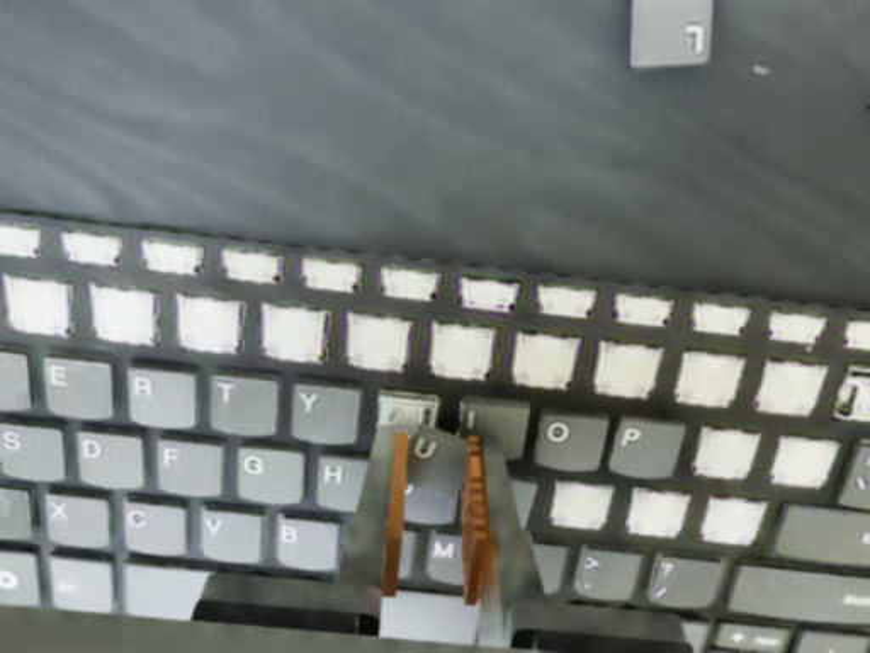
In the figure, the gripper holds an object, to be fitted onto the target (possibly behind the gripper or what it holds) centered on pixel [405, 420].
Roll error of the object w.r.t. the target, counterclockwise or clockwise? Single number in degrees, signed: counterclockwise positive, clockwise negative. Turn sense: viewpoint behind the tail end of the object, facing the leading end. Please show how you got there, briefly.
Across its leading end, its midline runs from (405, 448) to (466, 472)
Matched to the target, that would run from (402, 457) to (469, 463)
So it's rolled about 18° clockwise
So: -18
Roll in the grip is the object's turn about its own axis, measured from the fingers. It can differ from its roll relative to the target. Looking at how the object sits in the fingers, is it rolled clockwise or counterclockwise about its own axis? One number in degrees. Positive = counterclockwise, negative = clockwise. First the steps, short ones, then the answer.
Across its leading end, its midline runs from (405, 448) to (466, 472)
Square in the fingers, that would run from (402, 457) to (469, 463)
So it's rolled about 18° clockwise
So: -18
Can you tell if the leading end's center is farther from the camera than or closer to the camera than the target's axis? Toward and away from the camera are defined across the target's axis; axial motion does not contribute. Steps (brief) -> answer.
Leading end at (436, 460), target at (405, 420)
Gap along the axis ≈ 7.8 mm
Pushed straight on, it lands at (436, 441)
Its miss has a component of 20.1 px farther from the camera
Scale that way ≈ 3.69 px/mm
Offset = 20.1 / 3.69 = 5.4 mm
So: Farther
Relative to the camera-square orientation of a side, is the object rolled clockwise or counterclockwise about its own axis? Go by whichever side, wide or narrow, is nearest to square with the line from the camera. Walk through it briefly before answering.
Across its leading end, its midline runs from (405, 448) to (466, 472)
Square to the camera, that would run from (402, 460) to (470, 460)
So it's rolled about 24° clockwise
So: Clockwise
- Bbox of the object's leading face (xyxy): [392, 421, 481, 497]
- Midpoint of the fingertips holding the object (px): (435, 461)
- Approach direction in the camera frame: [0.01, -0.41, 0.91]
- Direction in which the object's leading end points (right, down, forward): [0.00, -0.41, 0.91]
